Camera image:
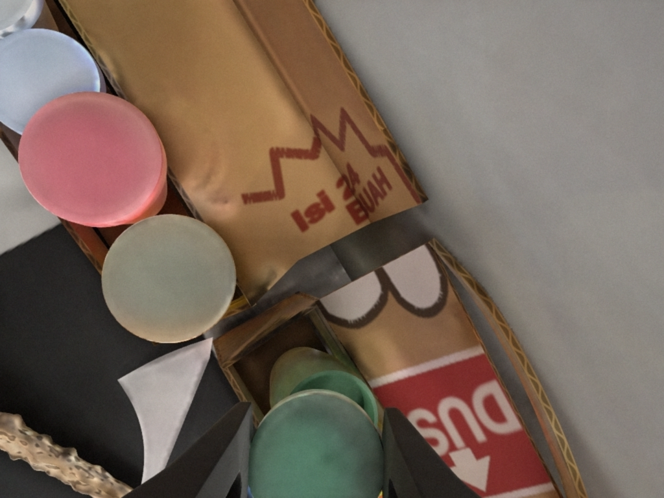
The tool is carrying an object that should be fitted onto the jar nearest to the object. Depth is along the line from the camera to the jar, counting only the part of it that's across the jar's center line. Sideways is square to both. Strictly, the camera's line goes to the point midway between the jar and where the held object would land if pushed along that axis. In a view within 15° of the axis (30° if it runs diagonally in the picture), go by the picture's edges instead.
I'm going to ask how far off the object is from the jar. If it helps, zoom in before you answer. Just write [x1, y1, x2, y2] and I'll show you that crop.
[180, 238, 440, 498]
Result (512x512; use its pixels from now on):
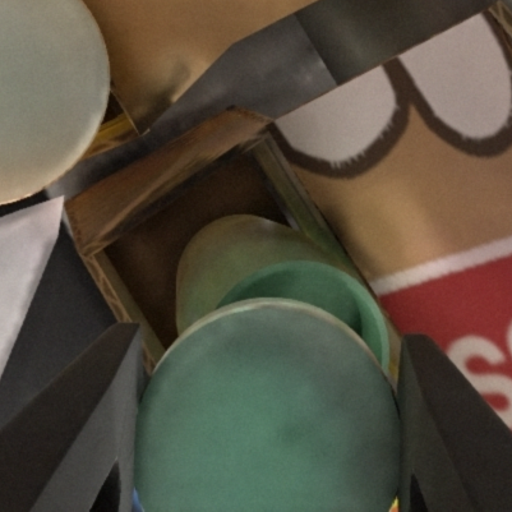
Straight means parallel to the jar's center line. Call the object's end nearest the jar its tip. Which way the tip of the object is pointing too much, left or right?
It points too much to the right.
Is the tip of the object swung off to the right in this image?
Yes.
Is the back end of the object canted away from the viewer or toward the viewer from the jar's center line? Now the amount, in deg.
Toward, 13 deg
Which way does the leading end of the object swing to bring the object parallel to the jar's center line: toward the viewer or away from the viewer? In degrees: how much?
Toward, 13 deg
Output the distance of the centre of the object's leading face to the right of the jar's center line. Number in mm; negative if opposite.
-7
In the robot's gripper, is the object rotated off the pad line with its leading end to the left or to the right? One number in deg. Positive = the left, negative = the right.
0
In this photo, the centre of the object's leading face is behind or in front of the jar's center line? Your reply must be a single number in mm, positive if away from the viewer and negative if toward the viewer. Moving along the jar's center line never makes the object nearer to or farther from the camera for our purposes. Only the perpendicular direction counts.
2
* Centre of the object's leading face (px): (268, 428)
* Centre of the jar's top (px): (295, 359)
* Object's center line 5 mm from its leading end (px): (268, 439)
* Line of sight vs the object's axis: 13 deg
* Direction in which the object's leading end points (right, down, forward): [-0.02, 0.17, 0.99]
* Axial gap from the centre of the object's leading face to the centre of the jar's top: 7 mm
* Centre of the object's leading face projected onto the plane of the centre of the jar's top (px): (257, 406)
